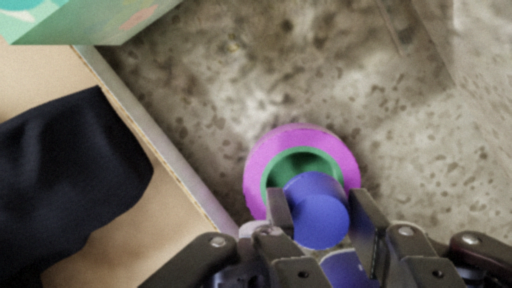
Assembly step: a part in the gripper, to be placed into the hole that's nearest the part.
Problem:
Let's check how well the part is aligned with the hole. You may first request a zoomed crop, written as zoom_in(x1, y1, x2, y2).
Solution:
zoom_in(210, 100, 380, 270)
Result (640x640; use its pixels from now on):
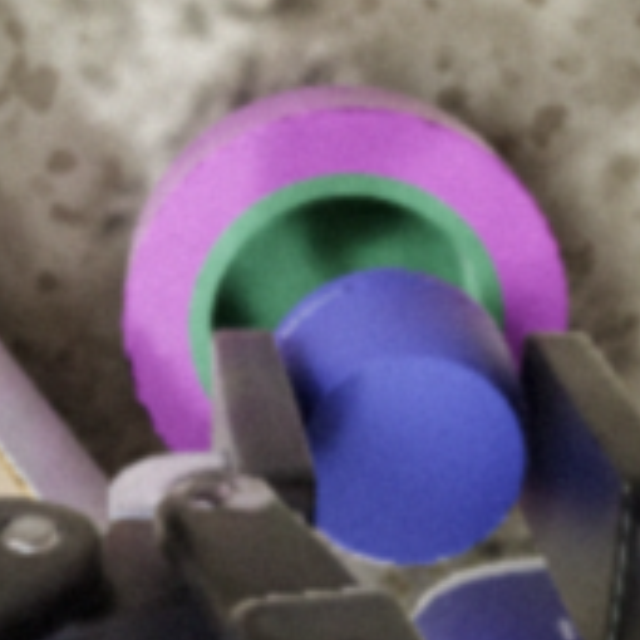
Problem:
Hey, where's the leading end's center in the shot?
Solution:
x=384, y=385
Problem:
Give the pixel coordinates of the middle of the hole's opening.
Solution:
x=346, y=326
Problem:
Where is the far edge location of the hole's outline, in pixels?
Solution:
x=387, y=444
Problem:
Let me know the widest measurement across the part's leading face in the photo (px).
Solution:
253 px
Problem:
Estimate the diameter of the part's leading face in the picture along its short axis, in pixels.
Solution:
233 px
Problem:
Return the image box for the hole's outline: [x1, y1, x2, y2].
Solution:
[210, 194, 482, 451]
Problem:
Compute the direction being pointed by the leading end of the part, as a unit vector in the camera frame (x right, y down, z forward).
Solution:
[0.00, -0.25, 0.97]
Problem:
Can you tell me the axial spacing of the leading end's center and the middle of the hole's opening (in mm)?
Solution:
11.8 mm
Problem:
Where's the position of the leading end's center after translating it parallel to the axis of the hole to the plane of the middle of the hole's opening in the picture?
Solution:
x=371, y=350
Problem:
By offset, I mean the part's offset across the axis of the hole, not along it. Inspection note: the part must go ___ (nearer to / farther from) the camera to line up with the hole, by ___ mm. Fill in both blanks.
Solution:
Nearer to, 4.4 mm
